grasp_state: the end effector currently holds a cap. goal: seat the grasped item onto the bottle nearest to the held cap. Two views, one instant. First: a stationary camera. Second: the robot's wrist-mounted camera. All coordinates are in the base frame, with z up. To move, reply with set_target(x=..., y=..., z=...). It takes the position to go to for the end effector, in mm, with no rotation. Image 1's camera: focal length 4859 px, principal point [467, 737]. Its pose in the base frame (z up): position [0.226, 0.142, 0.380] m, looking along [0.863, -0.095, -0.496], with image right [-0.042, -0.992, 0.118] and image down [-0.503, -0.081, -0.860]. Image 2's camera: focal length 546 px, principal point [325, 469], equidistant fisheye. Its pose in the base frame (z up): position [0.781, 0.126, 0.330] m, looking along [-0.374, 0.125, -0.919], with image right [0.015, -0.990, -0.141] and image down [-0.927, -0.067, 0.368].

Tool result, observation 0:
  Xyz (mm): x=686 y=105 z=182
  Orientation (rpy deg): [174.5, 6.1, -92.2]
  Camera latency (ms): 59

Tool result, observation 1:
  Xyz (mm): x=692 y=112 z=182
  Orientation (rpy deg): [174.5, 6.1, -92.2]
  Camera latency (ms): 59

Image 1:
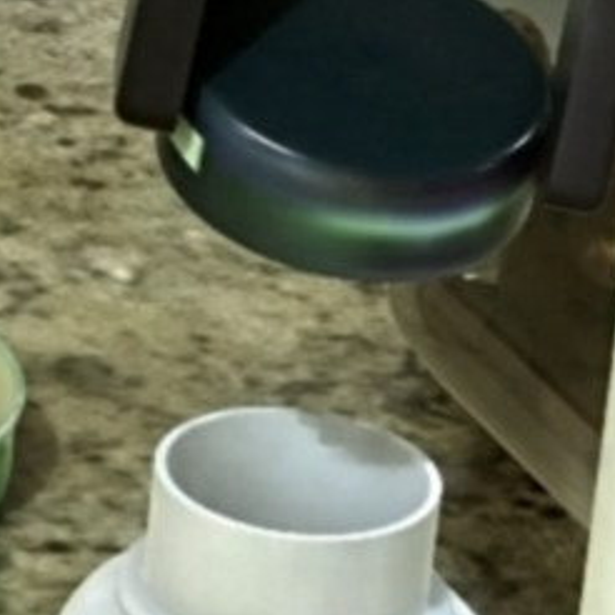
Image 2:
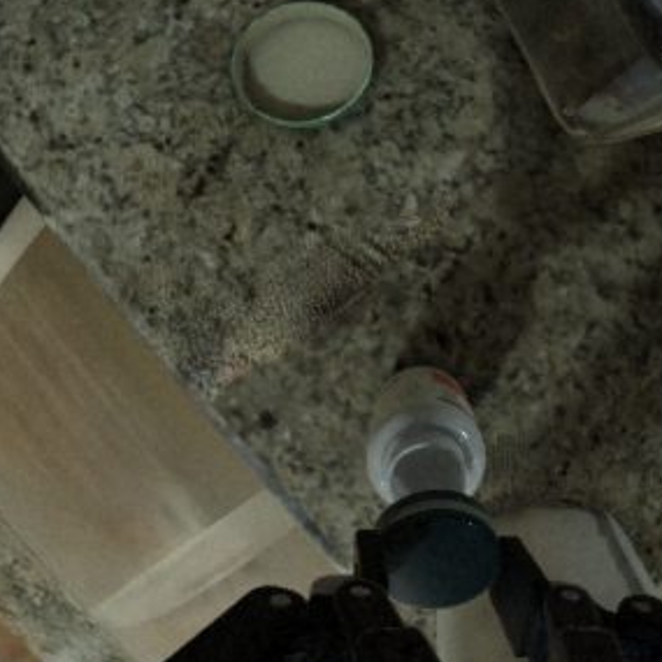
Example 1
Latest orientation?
[174.5, 6.1, -92.2]
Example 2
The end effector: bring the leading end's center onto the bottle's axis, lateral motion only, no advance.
set_target(x=695, y=113, z=182)
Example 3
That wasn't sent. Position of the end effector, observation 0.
x=686 y=105 z=182
